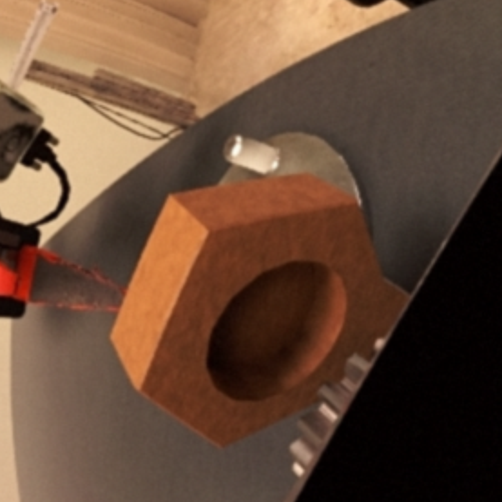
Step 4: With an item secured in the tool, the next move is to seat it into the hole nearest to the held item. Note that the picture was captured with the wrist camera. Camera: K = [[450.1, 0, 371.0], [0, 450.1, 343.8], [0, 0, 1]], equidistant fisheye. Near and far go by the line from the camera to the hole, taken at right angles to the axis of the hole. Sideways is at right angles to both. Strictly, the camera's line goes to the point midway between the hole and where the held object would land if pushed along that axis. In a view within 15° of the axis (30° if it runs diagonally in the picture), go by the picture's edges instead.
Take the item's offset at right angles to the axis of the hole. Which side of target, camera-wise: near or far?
Far.

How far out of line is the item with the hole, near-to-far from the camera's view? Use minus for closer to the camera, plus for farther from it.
+6 mm

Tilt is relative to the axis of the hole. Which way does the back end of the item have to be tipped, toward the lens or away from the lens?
Toward the lens

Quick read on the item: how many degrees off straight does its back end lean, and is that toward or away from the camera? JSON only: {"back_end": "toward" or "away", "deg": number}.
{"back_end": "away", "deg": 2}

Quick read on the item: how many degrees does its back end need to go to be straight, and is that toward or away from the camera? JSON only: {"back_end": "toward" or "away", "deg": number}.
{"back_end": "toward", "deg": 2}

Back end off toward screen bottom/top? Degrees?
Toward screen top, 2°

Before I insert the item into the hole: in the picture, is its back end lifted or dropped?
Lifted

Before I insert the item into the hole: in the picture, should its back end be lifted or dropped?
Dropped
